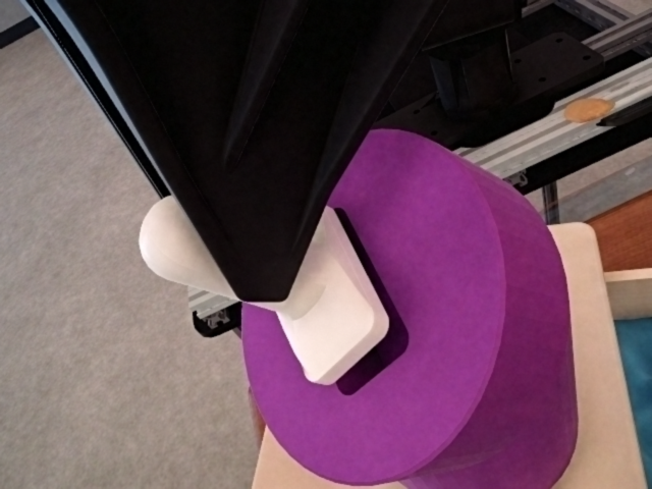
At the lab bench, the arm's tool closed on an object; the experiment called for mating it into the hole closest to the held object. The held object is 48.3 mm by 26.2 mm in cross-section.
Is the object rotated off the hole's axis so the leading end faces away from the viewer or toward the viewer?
toward

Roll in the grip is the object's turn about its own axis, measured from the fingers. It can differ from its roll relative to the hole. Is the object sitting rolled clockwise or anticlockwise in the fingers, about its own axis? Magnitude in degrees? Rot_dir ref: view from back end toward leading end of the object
clockwise, 22°

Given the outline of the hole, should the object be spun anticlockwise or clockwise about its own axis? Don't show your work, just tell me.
clockwise

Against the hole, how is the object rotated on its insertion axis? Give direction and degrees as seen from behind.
Anticlockwise 4°

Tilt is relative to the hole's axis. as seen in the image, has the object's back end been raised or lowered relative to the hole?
it's been raised.

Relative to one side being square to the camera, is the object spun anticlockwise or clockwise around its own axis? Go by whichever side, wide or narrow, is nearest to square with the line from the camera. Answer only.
clockwise

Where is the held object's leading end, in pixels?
(329, 290)

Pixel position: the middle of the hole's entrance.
(341, 296)

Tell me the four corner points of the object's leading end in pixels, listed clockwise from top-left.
(331, 202), (396, 328), (326, 392), (279, 261)

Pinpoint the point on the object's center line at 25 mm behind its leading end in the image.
(256, 263)

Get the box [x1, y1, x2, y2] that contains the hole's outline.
[286, 201, 414, 402]

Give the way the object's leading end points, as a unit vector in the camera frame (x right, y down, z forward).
[0.72, 0.31, 0.62]

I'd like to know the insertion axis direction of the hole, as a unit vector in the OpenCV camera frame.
[0.72, 0.18, 0.67]

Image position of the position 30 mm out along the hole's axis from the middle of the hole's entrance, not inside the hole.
(255, 281)

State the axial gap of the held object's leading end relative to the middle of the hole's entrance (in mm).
5.3 mm

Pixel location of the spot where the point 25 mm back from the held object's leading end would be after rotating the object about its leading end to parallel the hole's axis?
(255, 277)

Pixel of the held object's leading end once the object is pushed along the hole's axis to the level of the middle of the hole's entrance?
(342, 292)
